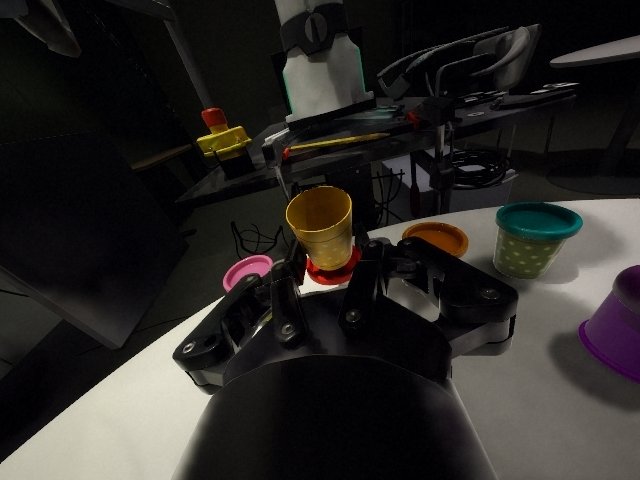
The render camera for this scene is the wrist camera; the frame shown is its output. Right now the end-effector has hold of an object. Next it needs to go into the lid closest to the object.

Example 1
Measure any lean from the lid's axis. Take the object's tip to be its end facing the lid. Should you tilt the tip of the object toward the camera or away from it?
toward
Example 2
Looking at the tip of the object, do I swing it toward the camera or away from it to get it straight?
Toward
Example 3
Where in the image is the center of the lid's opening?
(333, 259)
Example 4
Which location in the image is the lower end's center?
(331, 253)
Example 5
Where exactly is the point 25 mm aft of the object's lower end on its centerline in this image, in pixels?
(326, 235)
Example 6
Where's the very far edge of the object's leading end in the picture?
(326, 238)
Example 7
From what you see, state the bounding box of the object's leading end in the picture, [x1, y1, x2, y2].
[310, 237, 352, 271]
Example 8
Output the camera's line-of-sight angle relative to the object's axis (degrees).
37
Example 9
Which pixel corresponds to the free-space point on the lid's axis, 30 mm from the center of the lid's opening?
(325, 231)
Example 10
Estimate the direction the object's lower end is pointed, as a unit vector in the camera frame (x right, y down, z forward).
[0.20, 0.63, 0.75]
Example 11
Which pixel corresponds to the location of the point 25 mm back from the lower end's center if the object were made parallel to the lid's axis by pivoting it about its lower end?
(324, 230)
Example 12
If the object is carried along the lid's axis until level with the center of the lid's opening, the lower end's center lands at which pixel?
(332, 258)
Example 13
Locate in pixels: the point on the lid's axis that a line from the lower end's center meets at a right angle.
(331, 253)
